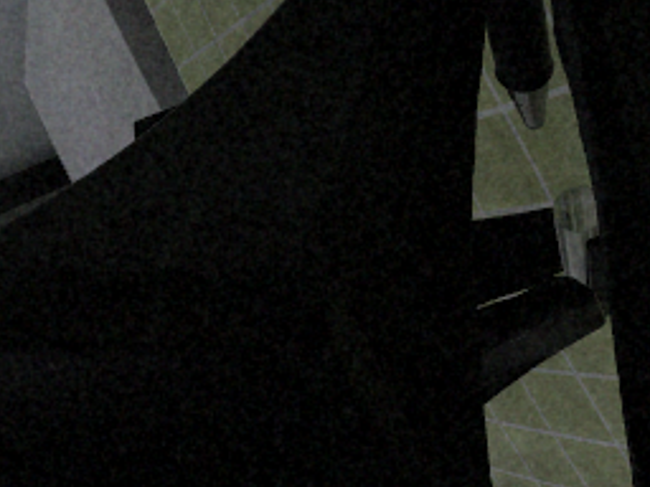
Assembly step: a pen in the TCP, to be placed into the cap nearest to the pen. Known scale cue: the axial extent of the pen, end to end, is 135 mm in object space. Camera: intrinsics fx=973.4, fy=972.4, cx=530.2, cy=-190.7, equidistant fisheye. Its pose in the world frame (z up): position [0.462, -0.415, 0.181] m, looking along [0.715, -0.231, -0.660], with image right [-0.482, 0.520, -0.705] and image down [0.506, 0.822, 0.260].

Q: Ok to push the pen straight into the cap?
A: Not yet. Move the pen 5.3 mm to the right and 1.3 mm toward the viewer. Then slide it straight in.
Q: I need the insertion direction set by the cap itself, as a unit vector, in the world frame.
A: [0.80, 0.51, -0.30]
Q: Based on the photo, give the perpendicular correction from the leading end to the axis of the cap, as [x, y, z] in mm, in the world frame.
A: [-3.2, 3.1, -3.2]
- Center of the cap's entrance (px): (579, 208)
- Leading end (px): (534, 122)
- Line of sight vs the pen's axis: 30.7°
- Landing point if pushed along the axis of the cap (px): (549, 206)
